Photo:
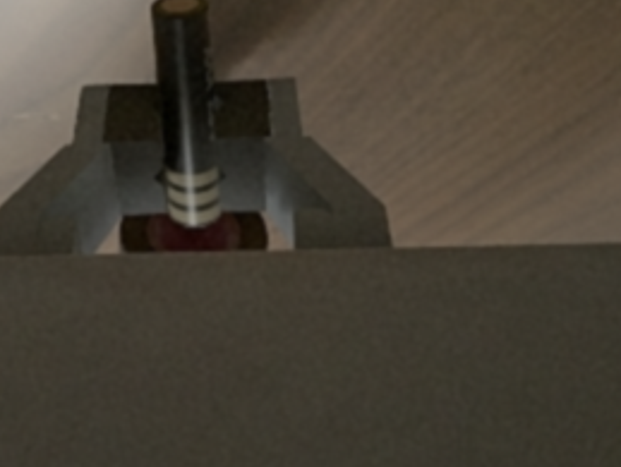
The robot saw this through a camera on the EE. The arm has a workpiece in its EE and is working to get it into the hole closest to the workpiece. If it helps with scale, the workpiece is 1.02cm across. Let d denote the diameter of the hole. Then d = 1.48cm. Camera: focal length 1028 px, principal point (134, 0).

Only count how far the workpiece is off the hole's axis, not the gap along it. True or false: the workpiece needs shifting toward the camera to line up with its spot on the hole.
False

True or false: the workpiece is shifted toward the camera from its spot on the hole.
True

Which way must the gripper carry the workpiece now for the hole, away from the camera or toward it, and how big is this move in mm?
Away from the camera, 3.6 mm.

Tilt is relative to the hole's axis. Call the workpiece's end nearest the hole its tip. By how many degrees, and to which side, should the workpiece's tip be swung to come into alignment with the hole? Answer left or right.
7 degrees, left

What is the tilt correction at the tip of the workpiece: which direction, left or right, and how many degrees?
Left, 7°

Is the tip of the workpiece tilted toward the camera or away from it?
toward

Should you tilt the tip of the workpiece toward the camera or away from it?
away

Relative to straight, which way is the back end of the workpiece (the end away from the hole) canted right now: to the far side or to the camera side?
Far side
